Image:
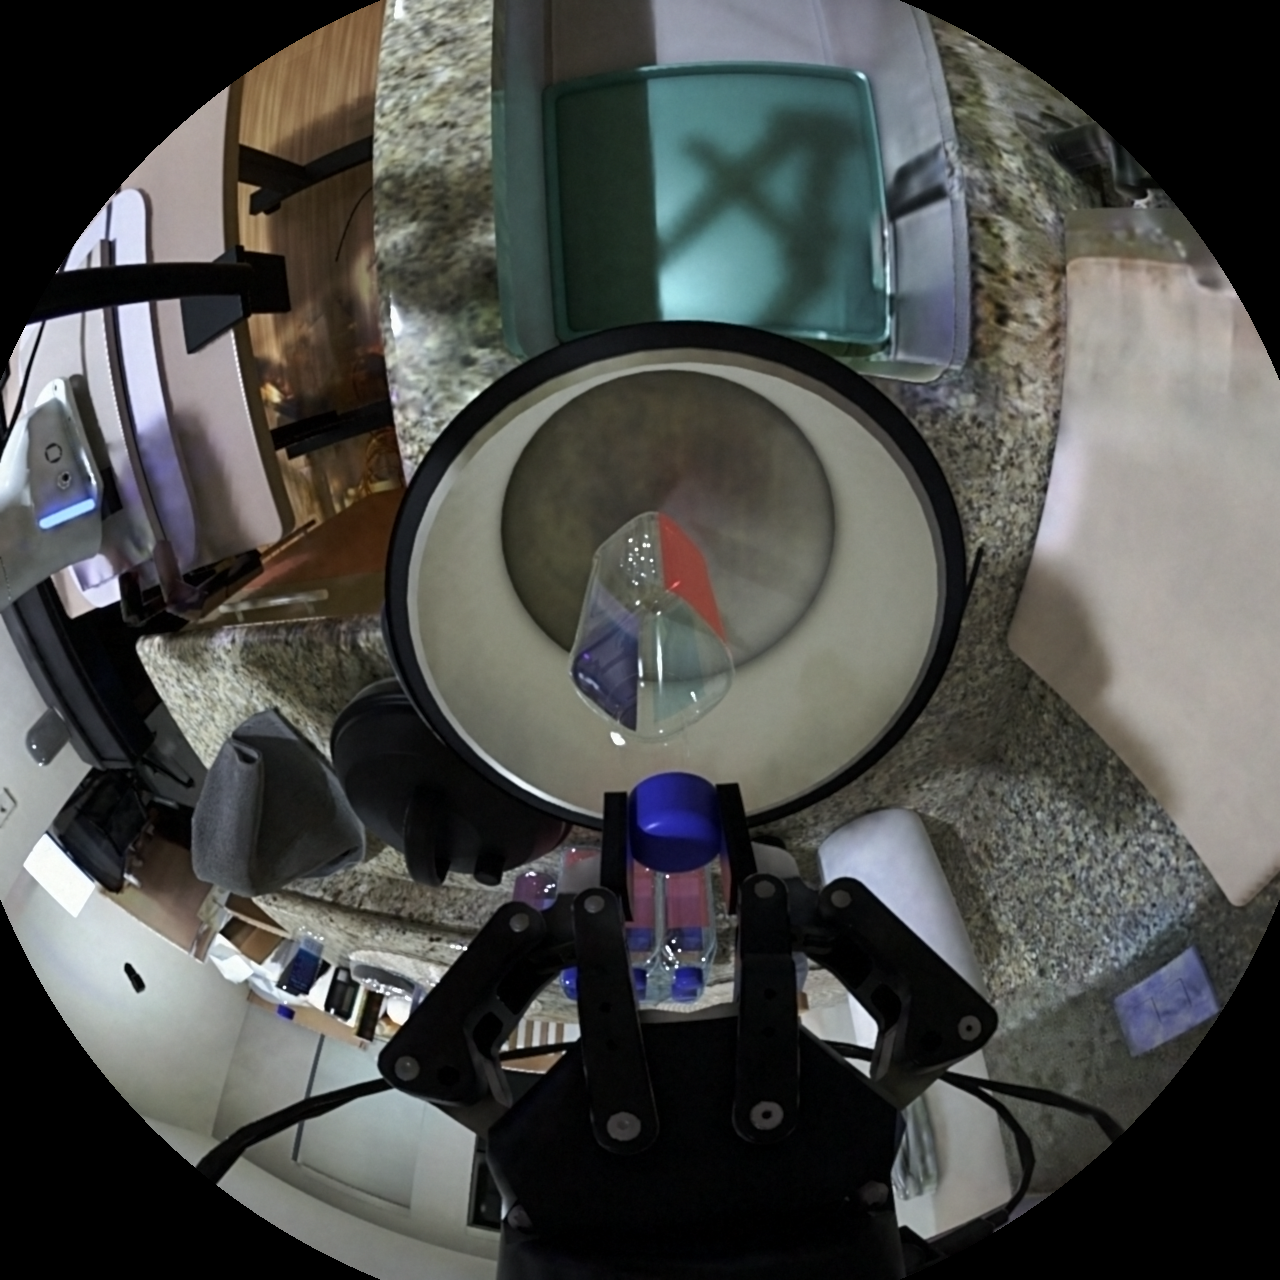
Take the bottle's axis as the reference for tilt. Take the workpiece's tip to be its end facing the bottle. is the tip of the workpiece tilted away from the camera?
yes
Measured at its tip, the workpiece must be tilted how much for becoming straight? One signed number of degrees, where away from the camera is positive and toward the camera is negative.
-6°
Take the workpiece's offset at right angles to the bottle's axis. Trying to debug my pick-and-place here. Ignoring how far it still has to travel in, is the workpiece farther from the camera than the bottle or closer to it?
Farther
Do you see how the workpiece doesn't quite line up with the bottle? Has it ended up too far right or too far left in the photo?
It's ended up too far right.
